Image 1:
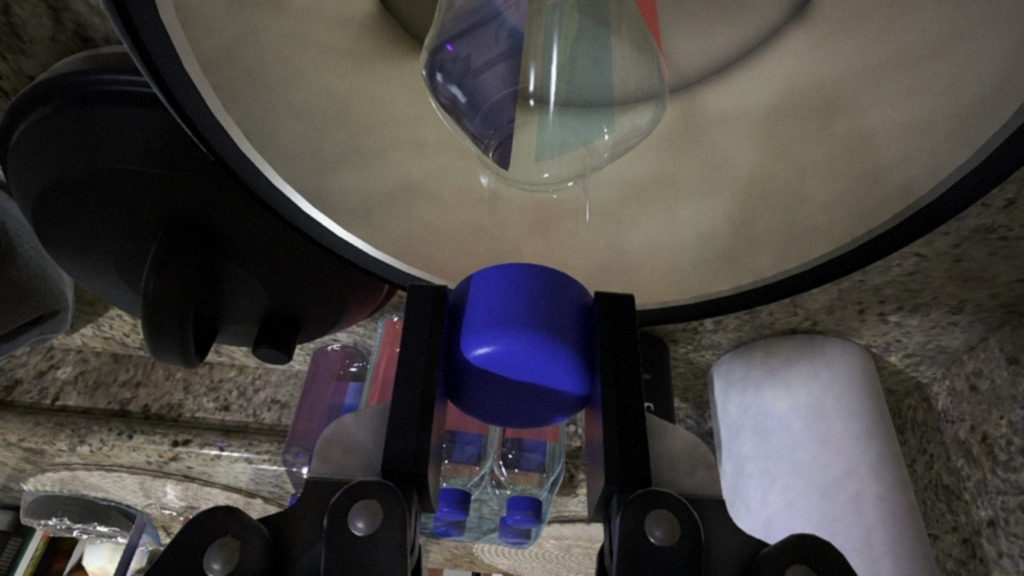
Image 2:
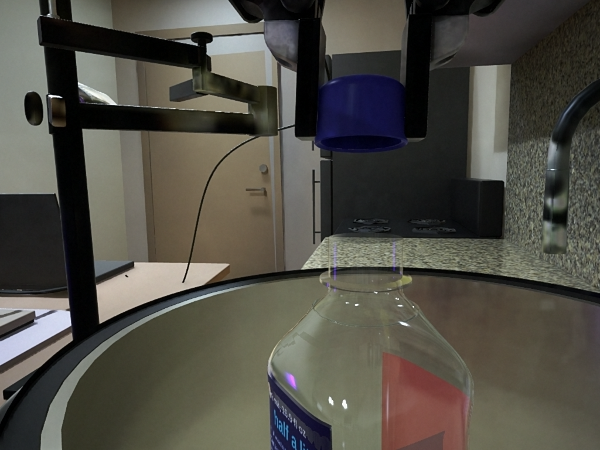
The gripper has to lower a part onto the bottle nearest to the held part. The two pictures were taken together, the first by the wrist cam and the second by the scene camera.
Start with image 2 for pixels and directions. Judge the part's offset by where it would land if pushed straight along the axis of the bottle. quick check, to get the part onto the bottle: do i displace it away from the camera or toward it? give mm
toward the camera, 1.9 mm

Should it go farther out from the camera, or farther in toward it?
Farther in toward the camera, 1.9 mm.

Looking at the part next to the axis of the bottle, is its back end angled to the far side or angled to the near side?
far side

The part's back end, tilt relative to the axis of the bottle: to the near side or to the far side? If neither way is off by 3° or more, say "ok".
far side
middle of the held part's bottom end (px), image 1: [521, 314]
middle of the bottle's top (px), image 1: [537, 210]
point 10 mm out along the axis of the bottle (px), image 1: [534, 242]
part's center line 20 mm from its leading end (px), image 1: [517, 395]
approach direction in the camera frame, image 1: [0.07, -0.81, 0.58]
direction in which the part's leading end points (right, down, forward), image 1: [0.06, -0.73, 0.68]
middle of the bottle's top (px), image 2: [365, 237]
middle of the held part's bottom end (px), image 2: [360, 145]
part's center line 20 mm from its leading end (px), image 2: [361, 86]
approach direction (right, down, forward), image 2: [0.02, 0.99, 0.12]
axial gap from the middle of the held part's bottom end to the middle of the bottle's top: 31.5 mm
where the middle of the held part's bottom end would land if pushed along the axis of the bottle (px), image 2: [360, 236]
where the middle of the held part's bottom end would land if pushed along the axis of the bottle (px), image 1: [530, 204]

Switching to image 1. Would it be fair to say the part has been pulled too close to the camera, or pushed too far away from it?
pulled
